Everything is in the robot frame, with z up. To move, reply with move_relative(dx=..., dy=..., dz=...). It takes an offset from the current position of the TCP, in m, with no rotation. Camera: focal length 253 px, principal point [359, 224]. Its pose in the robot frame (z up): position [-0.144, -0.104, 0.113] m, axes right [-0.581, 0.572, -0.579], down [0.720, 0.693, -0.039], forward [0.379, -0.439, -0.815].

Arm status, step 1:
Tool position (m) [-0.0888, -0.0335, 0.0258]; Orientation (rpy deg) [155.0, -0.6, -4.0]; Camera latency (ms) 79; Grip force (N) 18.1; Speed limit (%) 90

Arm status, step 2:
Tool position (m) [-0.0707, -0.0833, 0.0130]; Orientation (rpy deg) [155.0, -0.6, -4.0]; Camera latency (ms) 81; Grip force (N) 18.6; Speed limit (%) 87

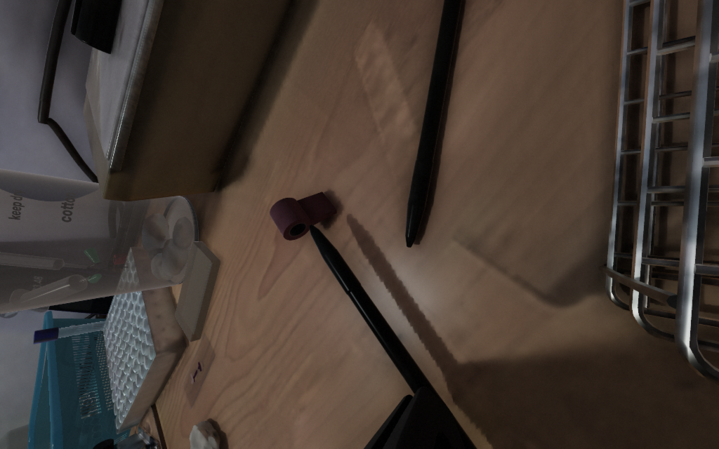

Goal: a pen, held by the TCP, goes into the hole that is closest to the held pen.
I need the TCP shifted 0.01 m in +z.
move_relative(dx=0.0000, dy=0.0000, dz=0.0100)
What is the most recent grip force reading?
18.6 N
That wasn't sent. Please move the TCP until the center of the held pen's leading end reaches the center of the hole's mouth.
move_relative(dx=0.0080, dy=-0.0048, dz=0.0006)
